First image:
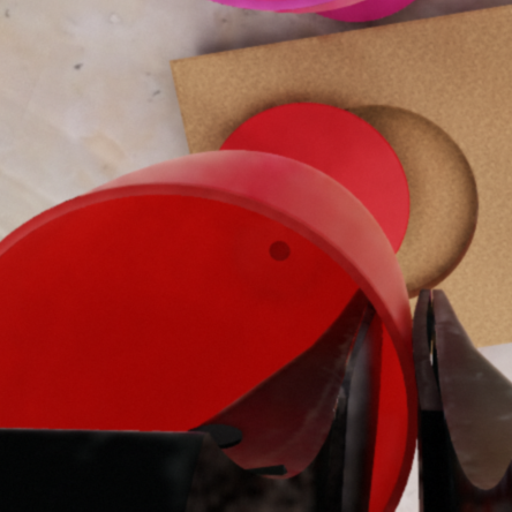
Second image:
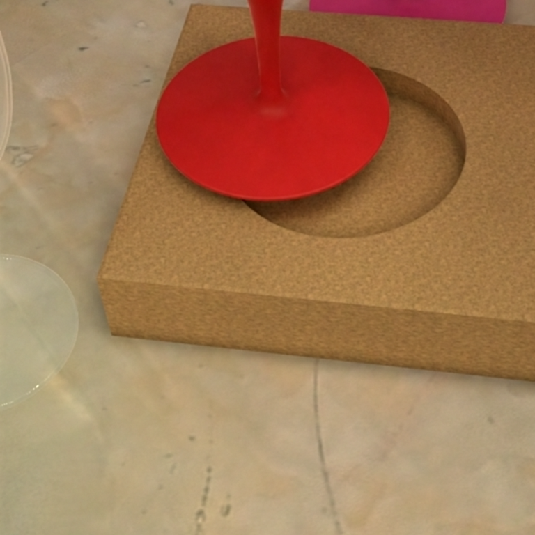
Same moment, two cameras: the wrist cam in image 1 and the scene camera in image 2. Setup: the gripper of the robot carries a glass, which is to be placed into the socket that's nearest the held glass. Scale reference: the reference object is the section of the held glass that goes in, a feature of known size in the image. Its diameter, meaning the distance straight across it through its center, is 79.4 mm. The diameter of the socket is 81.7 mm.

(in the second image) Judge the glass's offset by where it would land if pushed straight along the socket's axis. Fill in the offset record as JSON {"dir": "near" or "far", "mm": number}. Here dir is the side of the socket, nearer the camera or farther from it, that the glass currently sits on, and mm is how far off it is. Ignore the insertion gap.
{"dir": "far", "mm": 12}
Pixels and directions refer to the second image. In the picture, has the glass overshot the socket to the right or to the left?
It has overshot to the left.
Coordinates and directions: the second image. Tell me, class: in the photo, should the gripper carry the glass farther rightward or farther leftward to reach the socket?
It should carry it farther rightward.
